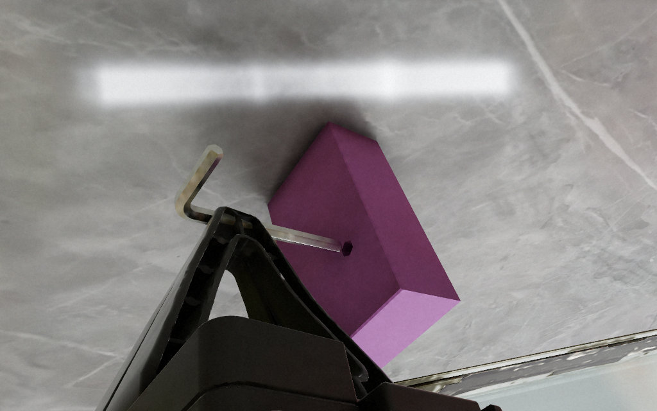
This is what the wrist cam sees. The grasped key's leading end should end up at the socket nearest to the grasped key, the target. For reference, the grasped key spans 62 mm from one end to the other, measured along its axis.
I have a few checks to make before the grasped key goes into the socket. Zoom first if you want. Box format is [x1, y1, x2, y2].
[230, 150, 360, 280]
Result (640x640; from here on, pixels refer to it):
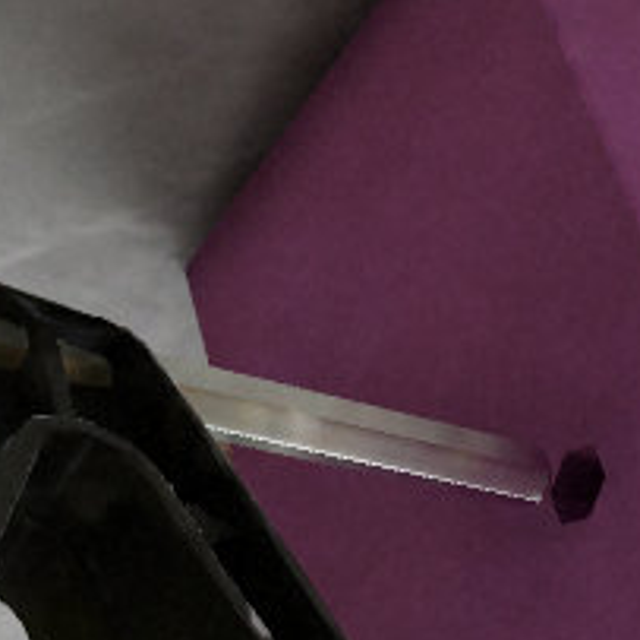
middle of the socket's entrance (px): (577, 484)
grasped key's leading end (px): (535, 478)
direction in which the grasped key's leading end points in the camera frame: [0.74, 0.23, 0.63]
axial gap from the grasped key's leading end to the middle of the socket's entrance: 3.5 mm
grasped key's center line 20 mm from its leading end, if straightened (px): (298, 420)
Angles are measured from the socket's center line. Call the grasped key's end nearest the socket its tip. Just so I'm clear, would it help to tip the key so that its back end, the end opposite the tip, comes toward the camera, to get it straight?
No
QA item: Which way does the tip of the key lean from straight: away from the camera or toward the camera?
The tip leans 4.7° away from the camera.
